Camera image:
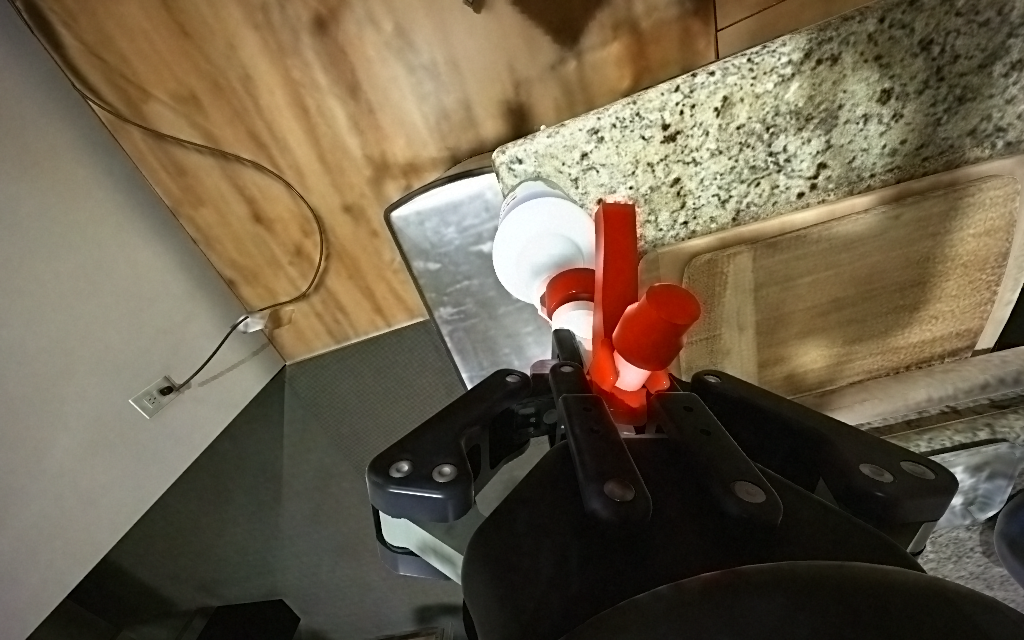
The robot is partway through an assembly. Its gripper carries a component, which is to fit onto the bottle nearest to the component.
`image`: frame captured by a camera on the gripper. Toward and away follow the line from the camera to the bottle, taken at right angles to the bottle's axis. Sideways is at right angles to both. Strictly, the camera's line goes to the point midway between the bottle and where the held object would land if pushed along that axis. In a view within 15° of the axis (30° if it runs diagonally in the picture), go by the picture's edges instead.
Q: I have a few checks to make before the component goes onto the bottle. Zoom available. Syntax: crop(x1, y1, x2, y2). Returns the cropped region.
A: crop(450, 210, 660, 420)
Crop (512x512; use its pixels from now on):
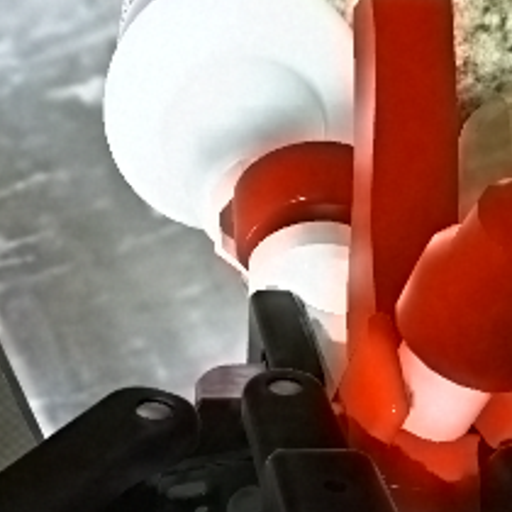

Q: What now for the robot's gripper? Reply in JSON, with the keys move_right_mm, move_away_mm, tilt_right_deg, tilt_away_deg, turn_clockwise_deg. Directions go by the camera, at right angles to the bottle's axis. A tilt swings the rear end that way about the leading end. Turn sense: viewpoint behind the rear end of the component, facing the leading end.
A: {"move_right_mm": -10.6, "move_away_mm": 9.8, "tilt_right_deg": 10, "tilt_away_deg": -23, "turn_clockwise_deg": 0}

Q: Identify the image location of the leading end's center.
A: (310, 196)

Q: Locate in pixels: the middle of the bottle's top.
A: (269, 226)

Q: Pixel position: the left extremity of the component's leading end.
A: (235, 211)

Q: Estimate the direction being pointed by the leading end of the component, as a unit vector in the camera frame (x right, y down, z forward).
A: [0.02, -0.79, 0.61]

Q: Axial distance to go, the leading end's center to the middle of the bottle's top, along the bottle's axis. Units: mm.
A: 12.6 mm

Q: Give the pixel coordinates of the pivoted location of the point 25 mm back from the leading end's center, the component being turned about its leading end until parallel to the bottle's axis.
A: (331, 248)

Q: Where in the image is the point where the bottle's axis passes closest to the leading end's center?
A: (276, 250)

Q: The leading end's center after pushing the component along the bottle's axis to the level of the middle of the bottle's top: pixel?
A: (301, 174)

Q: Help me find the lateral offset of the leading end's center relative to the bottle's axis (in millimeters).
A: 14.4
